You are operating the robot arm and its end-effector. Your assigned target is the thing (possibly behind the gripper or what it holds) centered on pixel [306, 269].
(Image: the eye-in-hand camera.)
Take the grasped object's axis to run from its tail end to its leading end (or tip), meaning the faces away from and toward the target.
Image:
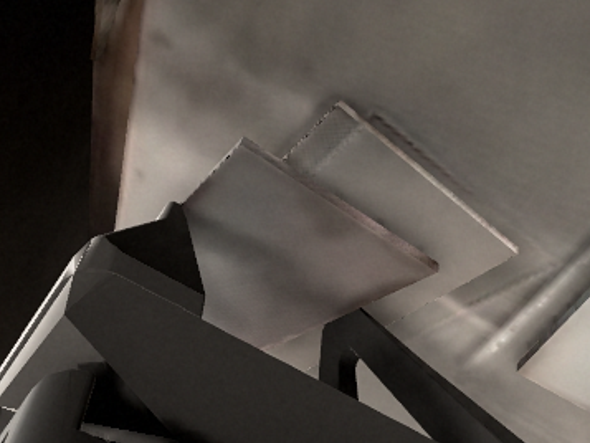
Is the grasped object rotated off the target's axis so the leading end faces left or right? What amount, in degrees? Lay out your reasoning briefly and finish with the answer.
Leading end at x=238, y=274
10 mm back along its center line: x=227, y=303
If it were straight, that would be at x=223, y=298
The difference has a component of 5.5 px right
At about 3.32 px/mm, that's 5.5 / 3.32 = 1.7 mm
Its tail end leans asin(1.7 / 10) = 10° that way, so its leading end points left
So: left, 10°
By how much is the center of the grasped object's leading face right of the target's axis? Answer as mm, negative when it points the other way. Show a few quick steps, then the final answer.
Leading end at x=238, y=274, target at x=306, y=269
Gap along the axis ≈ 11.8 mm
Pushed straight on, it lands at x=253, y=249
Its miss has a component of 56.6 px left
Scale that way ≈ 3.09 px/mm
Offset = 56.6 / 3.09 = 18.3 mm
So: -18.3
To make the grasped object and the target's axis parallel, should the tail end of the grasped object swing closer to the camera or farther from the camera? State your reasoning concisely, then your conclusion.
If it were straight, the grasped object would be seen about 54° from end-on
It's seen about 62° from end-on
Its tail end leans 62 - 54 = 8° farther from the camera, so its leading end points closer to the camera
So: closer
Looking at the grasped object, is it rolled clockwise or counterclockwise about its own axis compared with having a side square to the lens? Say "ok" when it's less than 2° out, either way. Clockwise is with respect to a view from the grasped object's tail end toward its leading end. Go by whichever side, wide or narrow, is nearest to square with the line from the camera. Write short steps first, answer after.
Across its leading end, its midline runs from x=158, y=225 to x=314, y=322
Square to the camera, that would run from x=151, y=239 to x=328, y=311
So it's rolled about 19° clockwise
So: clockwise
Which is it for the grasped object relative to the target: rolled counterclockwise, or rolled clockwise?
clockwise
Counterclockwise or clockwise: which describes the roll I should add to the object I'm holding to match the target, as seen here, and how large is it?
Counterclockwise, 2°.
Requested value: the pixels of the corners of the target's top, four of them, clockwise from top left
x=337, y=102, x=520, y=255, x=286, y=383, x=165, y=278
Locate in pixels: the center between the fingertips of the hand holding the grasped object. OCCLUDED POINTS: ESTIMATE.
x=254, y=268
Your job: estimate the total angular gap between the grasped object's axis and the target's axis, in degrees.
12°
